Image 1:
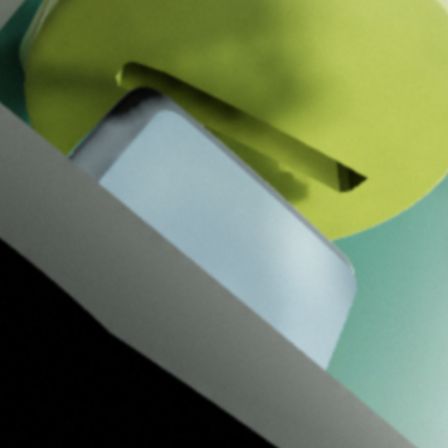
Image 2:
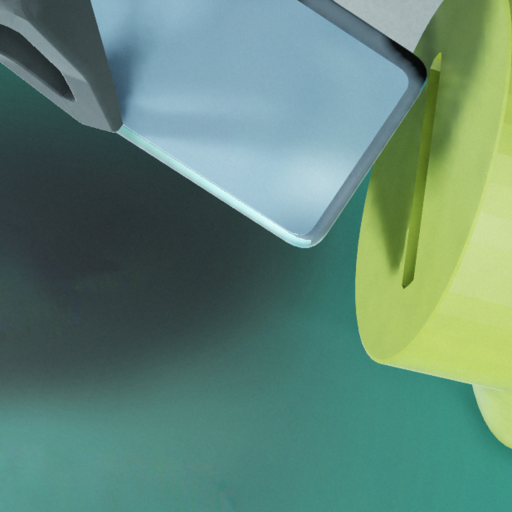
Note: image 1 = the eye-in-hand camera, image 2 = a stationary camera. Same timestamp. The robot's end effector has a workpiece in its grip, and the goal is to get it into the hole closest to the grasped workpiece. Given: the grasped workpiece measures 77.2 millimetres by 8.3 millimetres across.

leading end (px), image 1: [253, 179]
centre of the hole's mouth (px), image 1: [252, 132]
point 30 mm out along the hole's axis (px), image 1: [252, 226]
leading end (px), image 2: [376, 159]
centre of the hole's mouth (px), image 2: [422, 167]
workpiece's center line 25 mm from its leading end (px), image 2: [307, 114]
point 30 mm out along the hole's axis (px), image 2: [330, 141]
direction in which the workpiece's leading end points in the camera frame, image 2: [0.84, 0.54, 0.07]
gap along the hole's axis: 15 mm
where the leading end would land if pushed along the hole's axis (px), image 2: [420, 172]
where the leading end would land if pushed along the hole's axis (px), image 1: [253, 136]

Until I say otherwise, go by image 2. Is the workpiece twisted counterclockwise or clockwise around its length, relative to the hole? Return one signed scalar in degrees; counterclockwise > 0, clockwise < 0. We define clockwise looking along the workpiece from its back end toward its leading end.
1

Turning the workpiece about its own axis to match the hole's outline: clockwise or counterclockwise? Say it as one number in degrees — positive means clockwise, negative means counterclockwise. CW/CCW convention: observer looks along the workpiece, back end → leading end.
1

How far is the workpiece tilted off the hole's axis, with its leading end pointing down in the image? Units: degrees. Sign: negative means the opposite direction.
17

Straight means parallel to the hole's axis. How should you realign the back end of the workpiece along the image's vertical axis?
Tilt it down

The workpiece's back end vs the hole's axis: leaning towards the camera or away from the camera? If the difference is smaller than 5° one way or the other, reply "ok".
away

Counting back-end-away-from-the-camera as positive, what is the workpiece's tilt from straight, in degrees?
16 degrees

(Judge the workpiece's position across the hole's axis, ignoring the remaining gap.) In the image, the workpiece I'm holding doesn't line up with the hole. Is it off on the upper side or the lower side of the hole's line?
lower

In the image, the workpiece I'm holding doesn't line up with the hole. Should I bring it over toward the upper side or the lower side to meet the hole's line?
upper
